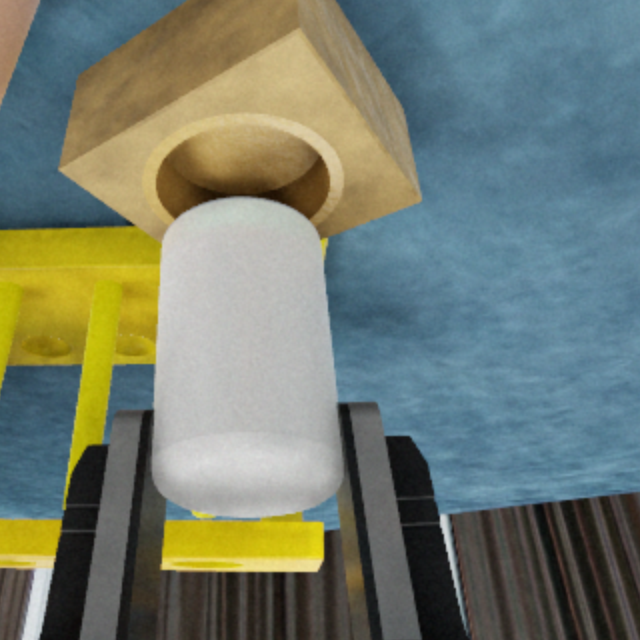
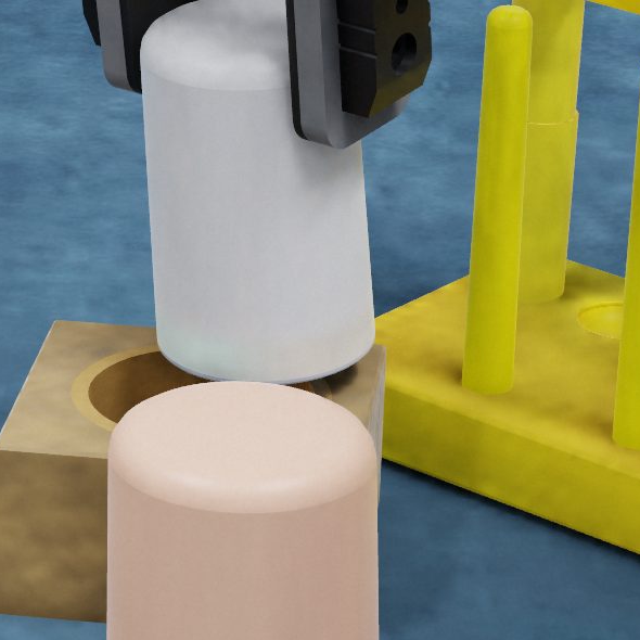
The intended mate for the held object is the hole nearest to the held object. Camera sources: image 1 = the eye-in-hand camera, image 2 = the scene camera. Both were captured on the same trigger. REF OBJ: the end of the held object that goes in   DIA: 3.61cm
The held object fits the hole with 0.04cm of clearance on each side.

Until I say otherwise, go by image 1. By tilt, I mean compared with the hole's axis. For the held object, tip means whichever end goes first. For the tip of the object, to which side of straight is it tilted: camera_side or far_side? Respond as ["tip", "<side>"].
["tip", "far_side"]
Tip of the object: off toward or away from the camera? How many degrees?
Away, 4°
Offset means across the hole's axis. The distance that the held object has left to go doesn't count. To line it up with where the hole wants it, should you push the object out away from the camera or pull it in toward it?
Pull in
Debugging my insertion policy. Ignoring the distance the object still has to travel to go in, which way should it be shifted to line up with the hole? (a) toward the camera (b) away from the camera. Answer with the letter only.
a
